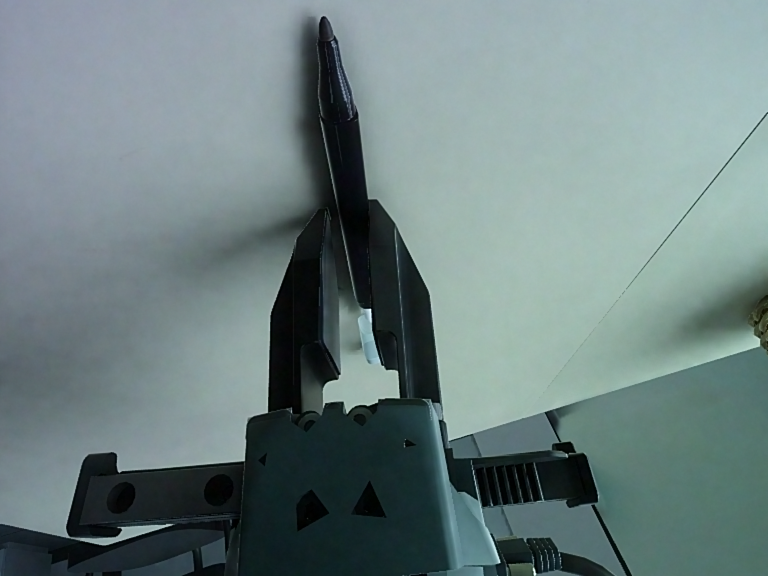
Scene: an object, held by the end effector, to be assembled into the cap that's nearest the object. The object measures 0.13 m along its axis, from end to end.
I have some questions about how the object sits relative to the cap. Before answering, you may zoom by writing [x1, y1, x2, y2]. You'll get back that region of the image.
[310, 250, 410, 350]
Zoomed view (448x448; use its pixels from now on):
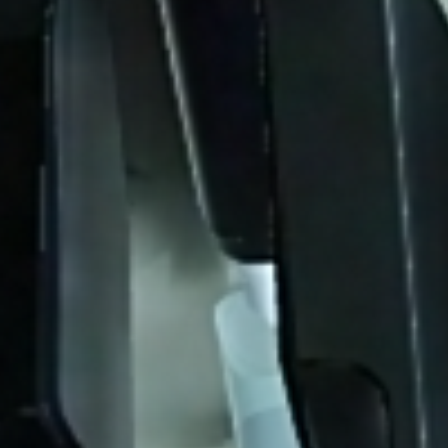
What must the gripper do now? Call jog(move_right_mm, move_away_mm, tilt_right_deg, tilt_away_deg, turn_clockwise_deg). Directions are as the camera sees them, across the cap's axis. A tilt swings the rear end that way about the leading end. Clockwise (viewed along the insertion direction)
jog(-0.2, -0.4, 1, 0, 0)
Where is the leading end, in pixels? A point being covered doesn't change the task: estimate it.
(272, 321)
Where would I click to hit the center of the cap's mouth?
(271, 328)
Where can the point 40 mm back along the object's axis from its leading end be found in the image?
(235, 82)
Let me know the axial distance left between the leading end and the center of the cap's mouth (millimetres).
0.5 mm
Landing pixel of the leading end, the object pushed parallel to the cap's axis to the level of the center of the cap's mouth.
(272, 324)
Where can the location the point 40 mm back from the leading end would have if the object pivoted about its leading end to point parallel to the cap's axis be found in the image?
(242, 84)
